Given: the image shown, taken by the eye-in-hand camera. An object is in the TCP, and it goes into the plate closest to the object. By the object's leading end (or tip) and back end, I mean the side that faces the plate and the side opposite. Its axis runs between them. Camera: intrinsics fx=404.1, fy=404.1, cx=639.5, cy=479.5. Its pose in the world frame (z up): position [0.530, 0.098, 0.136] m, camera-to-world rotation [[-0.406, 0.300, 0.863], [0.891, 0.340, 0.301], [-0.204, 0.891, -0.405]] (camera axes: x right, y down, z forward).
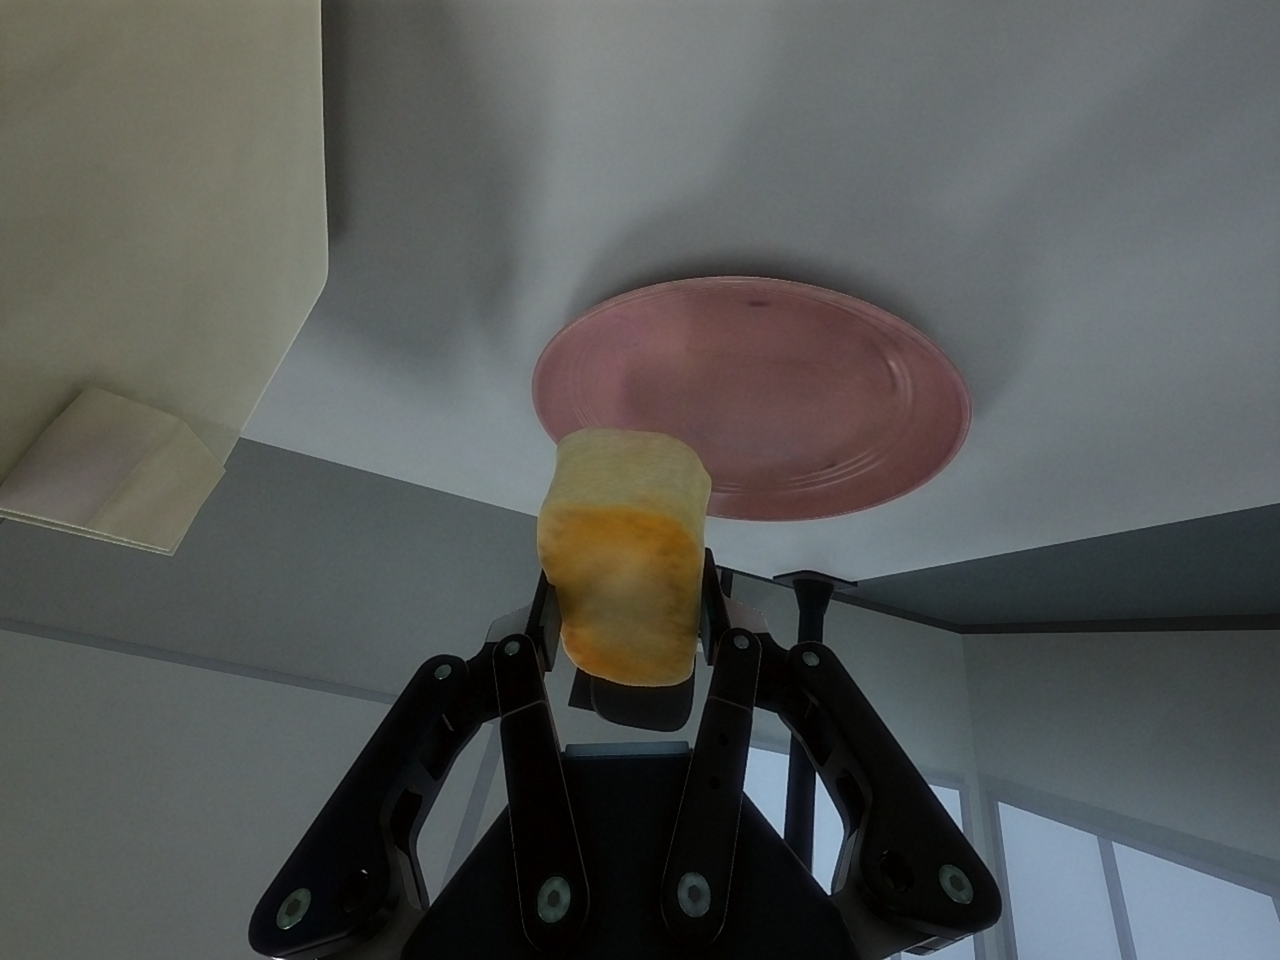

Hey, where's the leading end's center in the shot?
(635, 534)

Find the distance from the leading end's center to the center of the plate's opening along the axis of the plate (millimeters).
58 mm

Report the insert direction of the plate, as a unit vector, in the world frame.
[0.00, 0.00, -1.00]

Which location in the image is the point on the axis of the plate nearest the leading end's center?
(707, 557)

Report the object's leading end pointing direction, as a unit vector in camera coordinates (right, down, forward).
[0.20, -0.60, 0.78]

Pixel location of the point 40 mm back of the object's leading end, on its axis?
(612, 613)

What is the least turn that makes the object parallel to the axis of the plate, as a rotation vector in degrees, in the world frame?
[-12, 24, 0]

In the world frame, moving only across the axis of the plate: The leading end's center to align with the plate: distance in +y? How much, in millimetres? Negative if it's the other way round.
36

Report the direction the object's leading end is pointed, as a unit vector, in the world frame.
[0.41, 0.21, -0.89]

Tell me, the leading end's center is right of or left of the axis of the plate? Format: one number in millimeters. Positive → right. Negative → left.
-33

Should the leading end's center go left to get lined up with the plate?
no

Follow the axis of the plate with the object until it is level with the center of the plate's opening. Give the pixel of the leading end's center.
(660, 424)

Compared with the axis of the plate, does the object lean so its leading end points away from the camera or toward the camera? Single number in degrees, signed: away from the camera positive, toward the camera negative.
27

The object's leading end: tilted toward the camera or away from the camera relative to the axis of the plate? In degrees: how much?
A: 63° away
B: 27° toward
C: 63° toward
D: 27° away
D

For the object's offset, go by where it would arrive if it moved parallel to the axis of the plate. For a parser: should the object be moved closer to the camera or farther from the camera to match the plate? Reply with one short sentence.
It should be moved farther from the camera.

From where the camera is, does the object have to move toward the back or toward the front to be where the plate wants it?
back

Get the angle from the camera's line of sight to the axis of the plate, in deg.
60°

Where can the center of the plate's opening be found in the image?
(722, 449)

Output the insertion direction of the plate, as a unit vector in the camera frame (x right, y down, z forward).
[0.20, -0.89, 0.41]
